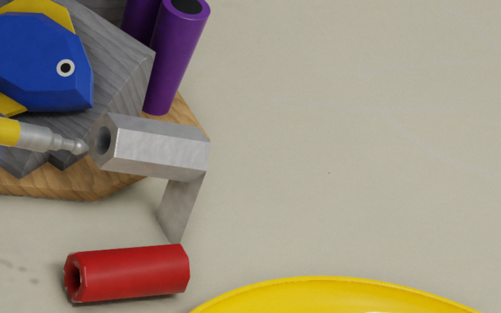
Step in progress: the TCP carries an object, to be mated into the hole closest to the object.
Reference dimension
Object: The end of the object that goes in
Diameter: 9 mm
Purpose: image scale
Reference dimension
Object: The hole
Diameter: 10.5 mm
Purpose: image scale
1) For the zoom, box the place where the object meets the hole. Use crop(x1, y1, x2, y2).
crop(30, 90, 140, 200)
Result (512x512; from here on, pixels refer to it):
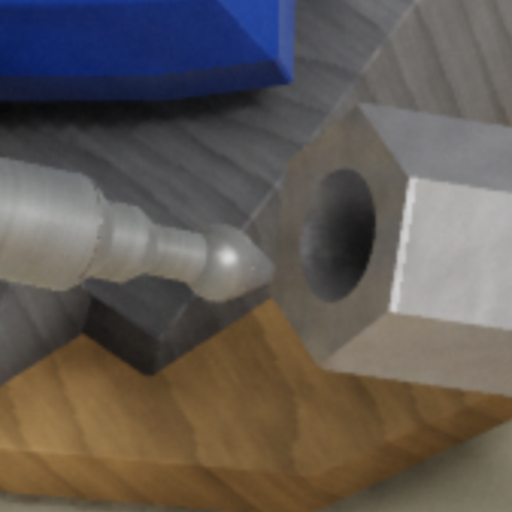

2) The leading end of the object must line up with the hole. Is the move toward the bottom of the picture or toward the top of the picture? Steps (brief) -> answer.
Leading end at (269,273), hole at (337,235)
Gap along the axis ≈ 6.2 mm
Pushed straight in, it lands at (337,283)
Its miss has a component of 47.7 px toward the bottom of the picture
Scale that way ≈ 12.92 px/mm
Offset = 47.7 / 12.92 = 3.7 mm
Answer: up

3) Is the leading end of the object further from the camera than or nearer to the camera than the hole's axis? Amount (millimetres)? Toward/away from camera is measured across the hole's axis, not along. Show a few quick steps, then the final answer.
Leading end at (269,273), hole at (337,235)
Gap along the axis ≈ 6.2 mm
Pushed straight in, it lands at (337,283)
Its miss has a component of 6.4 px nearer to the camera
Scale that way ≈ 6.94 px/mm
Offset = 6.4 / 6.94 = 0.9 mm
Answer: nearer, 0.9 mm

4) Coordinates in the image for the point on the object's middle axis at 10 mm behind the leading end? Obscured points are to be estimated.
(157,250)

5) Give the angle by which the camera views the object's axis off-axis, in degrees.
60°

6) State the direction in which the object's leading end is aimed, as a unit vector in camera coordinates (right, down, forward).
[0.81, 0.17, 0.56]

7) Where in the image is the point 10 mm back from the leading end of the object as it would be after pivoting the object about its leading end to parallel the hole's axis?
(159,256)
